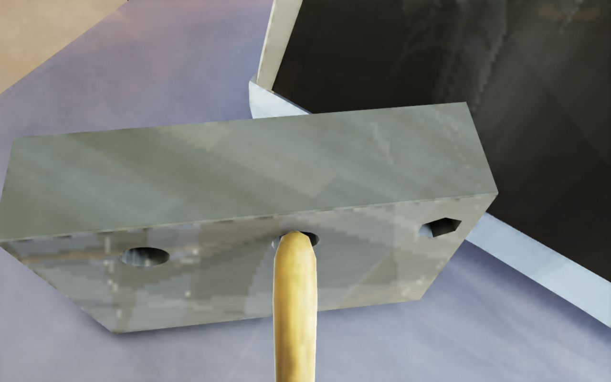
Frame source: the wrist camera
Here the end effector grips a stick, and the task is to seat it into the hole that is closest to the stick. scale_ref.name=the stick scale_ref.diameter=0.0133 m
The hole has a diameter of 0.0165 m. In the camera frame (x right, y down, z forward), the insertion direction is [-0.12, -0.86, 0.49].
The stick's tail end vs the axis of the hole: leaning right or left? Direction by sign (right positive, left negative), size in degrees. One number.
-6
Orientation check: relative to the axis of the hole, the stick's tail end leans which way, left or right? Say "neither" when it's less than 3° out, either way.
left
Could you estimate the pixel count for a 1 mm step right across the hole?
2.9
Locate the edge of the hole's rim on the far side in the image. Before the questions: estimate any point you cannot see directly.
(296, 251)
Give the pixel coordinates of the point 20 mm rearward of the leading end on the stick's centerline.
(295, 293)
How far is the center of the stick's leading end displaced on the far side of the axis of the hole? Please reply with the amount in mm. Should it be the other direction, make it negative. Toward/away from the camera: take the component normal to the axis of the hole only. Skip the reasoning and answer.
-10.2
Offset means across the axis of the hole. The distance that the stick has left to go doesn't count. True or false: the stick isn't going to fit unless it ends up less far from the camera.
False
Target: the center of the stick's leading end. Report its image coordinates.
(295, 232)
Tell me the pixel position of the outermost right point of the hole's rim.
(319, 239)
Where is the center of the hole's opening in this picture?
(295, 242)
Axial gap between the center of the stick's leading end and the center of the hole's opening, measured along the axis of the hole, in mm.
1.2 mm
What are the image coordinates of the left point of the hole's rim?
(271, 245)
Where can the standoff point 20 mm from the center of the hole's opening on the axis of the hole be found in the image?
(302, 299)
